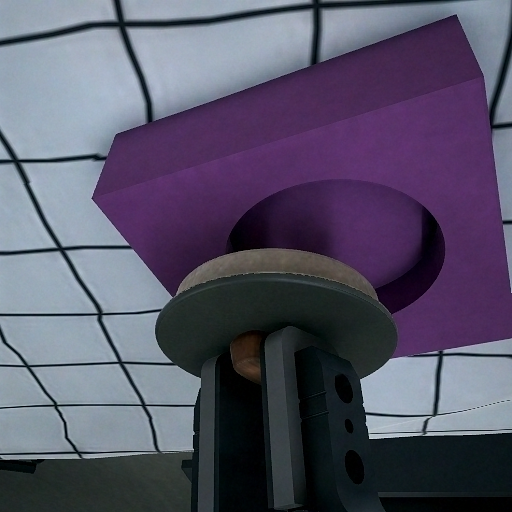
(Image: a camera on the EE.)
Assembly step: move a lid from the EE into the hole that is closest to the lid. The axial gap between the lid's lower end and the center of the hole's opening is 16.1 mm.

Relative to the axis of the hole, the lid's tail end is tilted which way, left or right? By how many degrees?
0 degrees
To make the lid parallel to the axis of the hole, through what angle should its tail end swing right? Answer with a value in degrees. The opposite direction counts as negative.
0
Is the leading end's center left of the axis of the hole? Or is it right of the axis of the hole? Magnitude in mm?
Left, 15.5 mm
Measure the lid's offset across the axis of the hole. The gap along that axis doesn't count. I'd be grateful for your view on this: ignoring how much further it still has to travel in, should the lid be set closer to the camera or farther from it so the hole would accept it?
farther
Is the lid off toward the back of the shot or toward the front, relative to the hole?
Toward the front
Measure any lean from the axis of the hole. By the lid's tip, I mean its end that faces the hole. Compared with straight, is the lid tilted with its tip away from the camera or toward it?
It's tilted with its tip toward the camera.
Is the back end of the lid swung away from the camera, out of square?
Yes
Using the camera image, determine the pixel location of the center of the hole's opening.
(332, 263)
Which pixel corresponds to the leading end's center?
(276, 306)
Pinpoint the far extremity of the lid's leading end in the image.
(280, 351)
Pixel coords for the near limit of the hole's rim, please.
(336, 179)
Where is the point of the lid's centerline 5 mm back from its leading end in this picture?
(275, 323)
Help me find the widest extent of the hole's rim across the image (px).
220 px
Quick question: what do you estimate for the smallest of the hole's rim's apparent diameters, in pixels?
147 px
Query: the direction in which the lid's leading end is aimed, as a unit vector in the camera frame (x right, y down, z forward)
[0.05, -0.81, 0.59]
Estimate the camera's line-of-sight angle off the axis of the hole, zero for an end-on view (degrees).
48 degrees
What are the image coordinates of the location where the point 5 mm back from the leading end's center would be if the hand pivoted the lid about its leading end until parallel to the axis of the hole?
(275, 321)
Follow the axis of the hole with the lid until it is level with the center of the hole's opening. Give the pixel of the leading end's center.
(277, 261)
